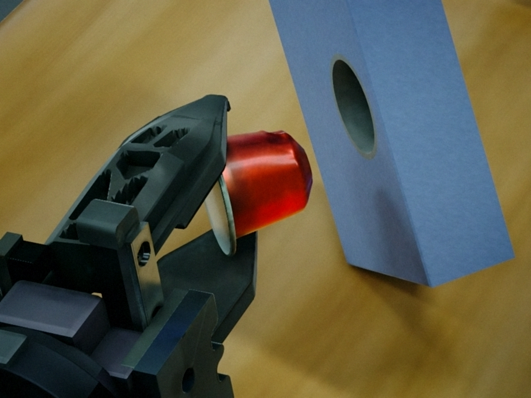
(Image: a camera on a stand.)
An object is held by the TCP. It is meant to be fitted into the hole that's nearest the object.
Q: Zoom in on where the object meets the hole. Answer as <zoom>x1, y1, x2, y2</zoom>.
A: <zoom>170, 20, 450, 300</zoom>
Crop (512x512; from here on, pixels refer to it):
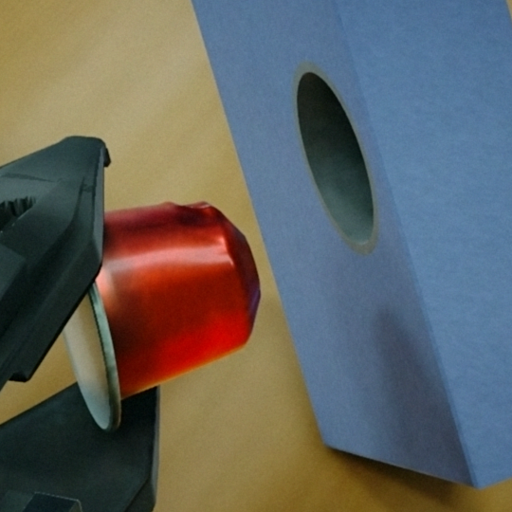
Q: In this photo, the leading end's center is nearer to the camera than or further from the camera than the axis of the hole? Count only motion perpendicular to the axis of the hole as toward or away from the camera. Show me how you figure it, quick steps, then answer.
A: Leading end at (249, 267), hole at (334, 158)
Gap along the axis ≈ 19.6 mm
Pushed straight in, it lands at (368, 227)
Its miss has a component of 9.5 px nearer to the camera
Scale that way ≈ 1.97 px/mm
Offset = 9.5 / 1.97 = 4.8 mm
Answer: nearer
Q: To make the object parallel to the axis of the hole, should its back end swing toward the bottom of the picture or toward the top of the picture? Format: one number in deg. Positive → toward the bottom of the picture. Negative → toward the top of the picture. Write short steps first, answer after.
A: Leading end at (249, 267)
20 mm back along its center line: (122, 300)
If it were straight, that would be at (126, 309)
The difference has a component of 9.7 px toward the top of the picture
At about 6.72 px/mm, that's 9.7 / 6.72 = 1.4 mm
Its back end leans asin(1.4 / 20) = 4° that way, so its leading end points toward the bottom of the picture
Answer: +4
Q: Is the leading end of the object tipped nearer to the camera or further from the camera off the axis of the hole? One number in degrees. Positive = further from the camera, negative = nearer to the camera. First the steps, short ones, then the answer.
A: Leading end at (249, 267)
20 mm back along its center line: (122, 300)
If it were straight, that would be at (126, 309)
The difference has a component of 2.5 px further from the camera
At about 1.59 px/mm, that's 2.5 / 1.59 = 1.6 mm
Its back end leans asin(1.6 / 20) = 5° that way, so its leading end points nearer to the camera
Answer: -5
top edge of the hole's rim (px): (305, 72)
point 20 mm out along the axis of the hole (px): (214, 198)
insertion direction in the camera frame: [0.92, -0.32, 0.25]
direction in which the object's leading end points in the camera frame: [0.95, -0.25, 0.17]
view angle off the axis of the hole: 73 degrees
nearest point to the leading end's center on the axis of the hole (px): (216, 198)
